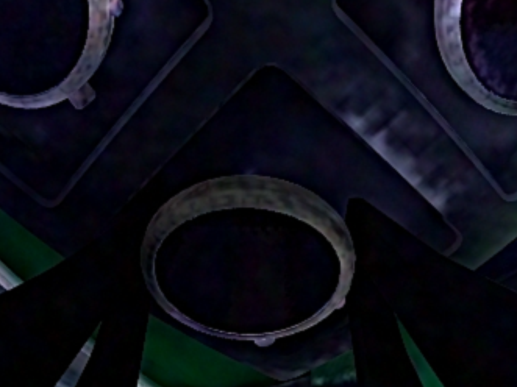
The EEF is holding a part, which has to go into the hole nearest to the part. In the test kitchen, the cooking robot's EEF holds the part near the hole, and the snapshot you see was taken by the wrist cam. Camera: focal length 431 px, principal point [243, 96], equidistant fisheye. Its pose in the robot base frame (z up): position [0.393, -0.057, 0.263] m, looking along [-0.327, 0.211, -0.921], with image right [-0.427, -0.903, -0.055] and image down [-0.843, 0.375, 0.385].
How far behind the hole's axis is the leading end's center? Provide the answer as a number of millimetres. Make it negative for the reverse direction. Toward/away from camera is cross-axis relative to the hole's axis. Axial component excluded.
-0.1
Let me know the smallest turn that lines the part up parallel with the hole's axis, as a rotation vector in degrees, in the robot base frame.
[-1, 0, 0]
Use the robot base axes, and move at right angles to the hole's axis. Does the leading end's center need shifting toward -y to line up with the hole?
Yes
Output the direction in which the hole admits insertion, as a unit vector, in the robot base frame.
[0.00, 0.00, -1.00]
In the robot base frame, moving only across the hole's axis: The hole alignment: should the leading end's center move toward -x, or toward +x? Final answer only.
-x
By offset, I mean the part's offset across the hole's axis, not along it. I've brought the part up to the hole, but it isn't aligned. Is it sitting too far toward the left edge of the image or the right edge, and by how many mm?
The left edge, 7.1 mm
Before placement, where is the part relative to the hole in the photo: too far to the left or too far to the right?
It's too far to the left.
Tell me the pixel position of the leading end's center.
[247, 255]
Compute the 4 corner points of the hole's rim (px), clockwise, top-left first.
[269, 55], [466, 241], [284, 357], [89, 239]
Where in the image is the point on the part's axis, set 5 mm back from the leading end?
[247, 271]
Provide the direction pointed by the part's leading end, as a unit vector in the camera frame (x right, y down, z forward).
[0.04, -0.37, 0.93]
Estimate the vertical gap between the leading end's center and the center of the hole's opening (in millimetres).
2.1 mm
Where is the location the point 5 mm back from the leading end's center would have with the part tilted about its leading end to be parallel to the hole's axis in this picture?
[246, 271]
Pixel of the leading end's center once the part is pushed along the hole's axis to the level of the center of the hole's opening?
[248, 249]
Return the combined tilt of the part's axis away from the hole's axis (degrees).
1 degree
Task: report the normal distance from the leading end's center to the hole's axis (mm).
7.1 mm
